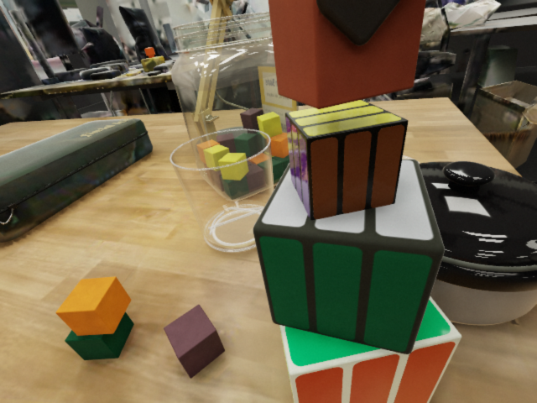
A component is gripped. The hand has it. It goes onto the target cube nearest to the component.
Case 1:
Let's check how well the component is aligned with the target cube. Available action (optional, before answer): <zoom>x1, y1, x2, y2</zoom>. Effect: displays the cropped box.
<zoom>230, 0, 510, 280</zoom>
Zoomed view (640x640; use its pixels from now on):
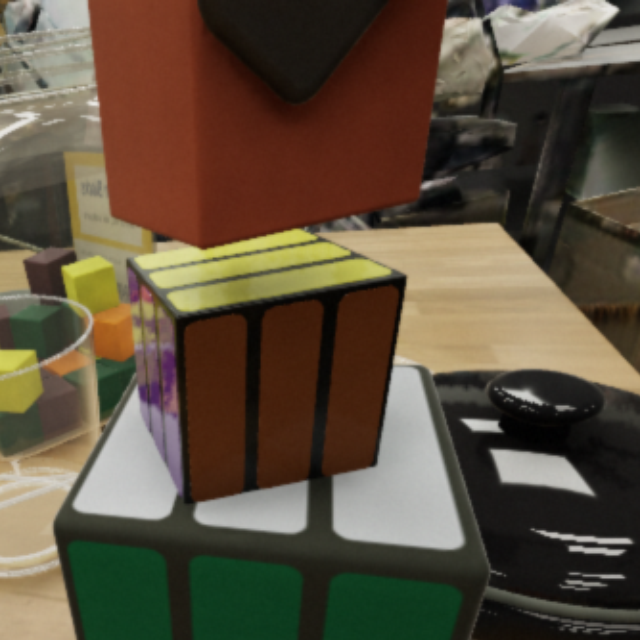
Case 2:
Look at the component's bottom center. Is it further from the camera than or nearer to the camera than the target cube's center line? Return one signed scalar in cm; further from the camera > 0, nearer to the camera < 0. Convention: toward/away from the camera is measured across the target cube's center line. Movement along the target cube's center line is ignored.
-0.82
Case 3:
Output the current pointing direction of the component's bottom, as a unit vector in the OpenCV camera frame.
[0.13, 0.84, 0.52]
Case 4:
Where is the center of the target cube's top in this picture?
(248, 264)
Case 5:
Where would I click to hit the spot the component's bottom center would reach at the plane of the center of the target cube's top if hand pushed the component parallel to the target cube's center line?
(246, 283)
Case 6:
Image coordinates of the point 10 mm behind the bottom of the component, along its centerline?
(248, 113)
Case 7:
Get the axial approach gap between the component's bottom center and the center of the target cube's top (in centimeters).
0.86
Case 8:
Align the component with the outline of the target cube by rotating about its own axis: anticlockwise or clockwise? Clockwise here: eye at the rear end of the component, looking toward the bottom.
Clockwise
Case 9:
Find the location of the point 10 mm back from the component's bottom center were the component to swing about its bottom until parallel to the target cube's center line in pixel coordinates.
(249, 114)
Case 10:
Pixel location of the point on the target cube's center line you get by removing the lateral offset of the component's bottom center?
(249, 196)
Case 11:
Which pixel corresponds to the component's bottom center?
(247, 211)
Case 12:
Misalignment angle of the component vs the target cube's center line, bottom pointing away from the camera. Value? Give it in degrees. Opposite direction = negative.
-1
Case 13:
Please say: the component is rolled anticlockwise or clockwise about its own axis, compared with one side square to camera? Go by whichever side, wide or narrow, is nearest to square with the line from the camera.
Anticlockwise
